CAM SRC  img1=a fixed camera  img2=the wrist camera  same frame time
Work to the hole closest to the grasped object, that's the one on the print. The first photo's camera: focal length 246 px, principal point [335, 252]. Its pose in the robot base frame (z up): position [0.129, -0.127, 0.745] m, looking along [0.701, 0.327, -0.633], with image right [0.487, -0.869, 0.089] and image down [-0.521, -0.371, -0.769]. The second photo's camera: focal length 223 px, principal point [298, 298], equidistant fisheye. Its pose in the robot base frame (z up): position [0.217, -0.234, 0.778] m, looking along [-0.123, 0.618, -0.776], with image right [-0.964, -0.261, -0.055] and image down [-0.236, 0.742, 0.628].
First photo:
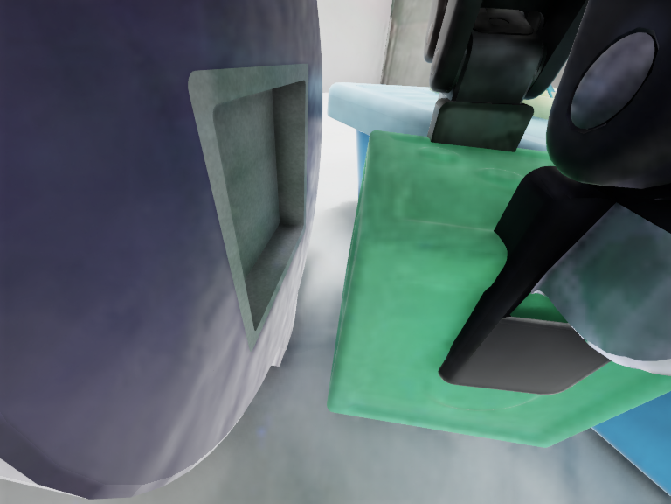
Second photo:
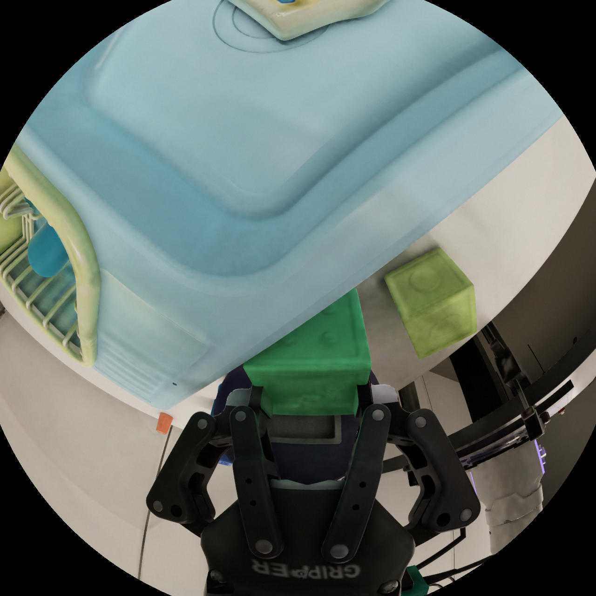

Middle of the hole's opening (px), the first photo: [281, 198]
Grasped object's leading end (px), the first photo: [348, 260]
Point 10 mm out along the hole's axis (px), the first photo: [314, 203]
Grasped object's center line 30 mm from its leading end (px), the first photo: [462, 279]
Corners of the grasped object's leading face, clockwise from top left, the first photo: [370, 128], [359, 233], [324, 412], [345, 268]
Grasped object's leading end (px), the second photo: [315, 379]
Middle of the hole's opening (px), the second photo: [296, 402]
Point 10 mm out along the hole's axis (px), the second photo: [294, 396]
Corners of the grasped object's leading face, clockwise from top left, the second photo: [280, 348], [353, 346], [360, 414], [270, 414]
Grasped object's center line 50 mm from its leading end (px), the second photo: [310, 327]
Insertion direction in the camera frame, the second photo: [0.10, 0.78, 0.62]
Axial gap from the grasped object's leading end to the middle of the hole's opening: 22.9 mm
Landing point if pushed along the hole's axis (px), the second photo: [316, 394]
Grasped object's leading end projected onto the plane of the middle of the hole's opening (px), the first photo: [265, 247]
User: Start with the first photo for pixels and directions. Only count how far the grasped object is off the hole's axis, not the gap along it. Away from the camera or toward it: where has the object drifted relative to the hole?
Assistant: Toward it
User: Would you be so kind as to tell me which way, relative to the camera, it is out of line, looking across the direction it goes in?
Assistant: Toward the camera
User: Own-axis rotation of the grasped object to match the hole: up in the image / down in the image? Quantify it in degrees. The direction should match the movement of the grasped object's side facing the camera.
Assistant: 0°
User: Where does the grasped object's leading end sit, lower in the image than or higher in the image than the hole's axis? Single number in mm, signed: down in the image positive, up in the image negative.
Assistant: 14.3
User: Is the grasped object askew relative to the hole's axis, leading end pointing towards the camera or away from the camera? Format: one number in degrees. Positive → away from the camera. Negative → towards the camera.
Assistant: -1
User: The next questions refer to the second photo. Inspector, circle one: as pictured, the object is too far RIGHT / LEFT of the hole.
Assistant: Right
